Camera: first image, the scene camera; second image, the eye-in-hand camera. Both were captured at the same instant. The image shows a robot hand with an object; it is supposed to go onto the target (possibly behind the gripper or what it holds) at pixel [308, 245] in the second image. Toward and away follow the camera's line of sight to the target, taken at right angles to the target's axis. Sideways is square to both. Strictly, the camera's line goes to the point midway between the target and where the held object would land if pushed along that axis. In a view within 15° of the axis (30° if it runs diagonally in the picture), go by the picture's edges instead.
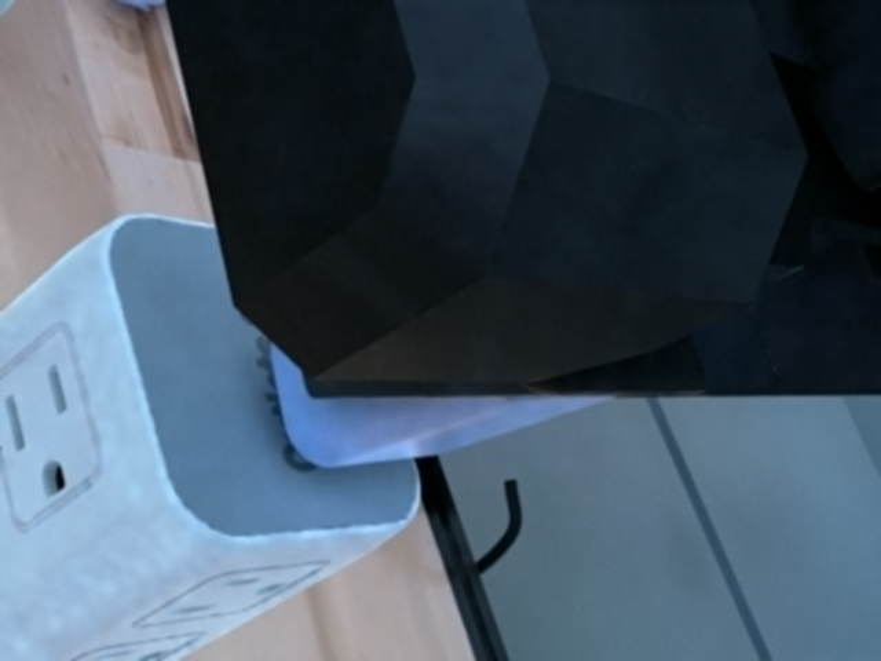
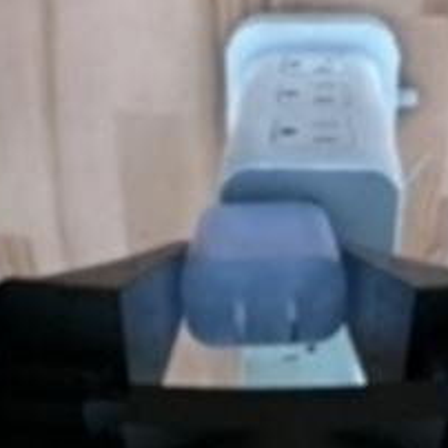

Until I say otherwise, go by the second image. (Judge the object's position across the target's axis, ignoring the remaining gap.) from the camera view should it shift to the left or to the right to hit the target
to the right
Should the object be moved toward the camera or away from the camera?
away from the camera
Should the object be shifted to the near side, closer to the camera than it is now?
No
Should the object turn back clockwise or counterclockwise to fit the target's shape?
clockwise
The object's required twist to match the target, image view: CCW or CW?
CW
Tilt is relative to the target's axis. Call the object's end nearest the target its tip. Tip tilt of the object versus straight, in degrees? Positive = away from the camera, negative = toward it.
+11.3°
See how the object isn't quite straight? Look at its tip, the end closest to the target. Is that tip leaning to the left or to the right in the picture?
Left
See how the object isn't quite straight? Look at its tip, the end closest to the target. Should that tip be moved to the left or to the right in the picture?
Right
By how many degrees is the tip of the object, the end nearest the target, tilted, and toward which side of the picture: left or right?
4.9° to the left
